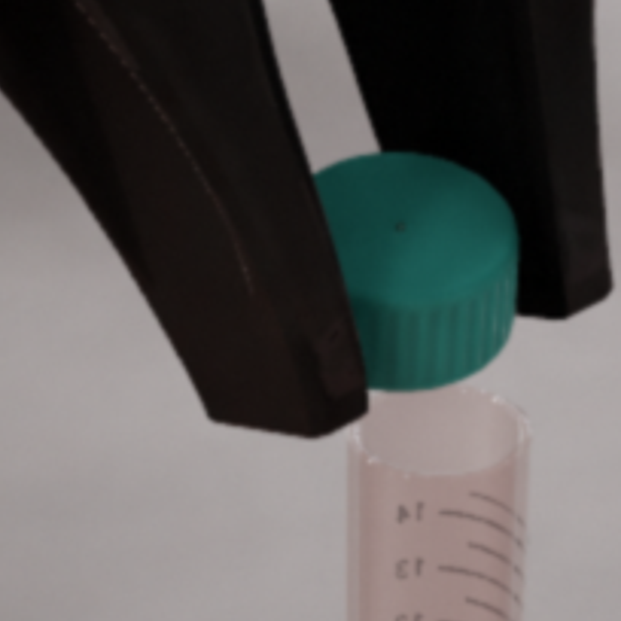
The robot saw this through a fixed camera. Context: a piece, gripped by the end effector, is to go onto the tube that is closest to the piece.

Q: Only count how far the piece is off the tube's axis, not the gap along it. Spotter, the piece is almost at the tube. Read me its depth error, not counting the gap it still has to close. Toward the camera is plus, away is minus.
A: -8 mm

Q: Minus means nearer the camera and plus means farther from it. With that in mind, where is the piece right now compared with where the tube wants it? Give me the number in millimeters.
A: +8 mm

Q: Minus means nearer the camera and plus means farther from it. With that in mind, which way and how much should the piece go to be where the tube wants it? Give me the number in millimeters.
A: -8 mm

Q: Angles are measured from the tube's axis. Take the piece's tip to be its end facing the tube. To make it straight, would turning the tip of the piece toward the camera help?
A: Yes

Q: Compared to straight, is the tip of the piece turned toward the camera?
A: No

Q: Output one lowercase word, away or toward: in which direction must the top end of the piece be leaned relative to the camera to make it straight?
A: away

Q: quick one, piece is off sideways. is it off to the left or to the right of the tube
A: to the left

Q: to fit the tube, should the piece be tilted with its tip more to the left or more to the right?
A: right
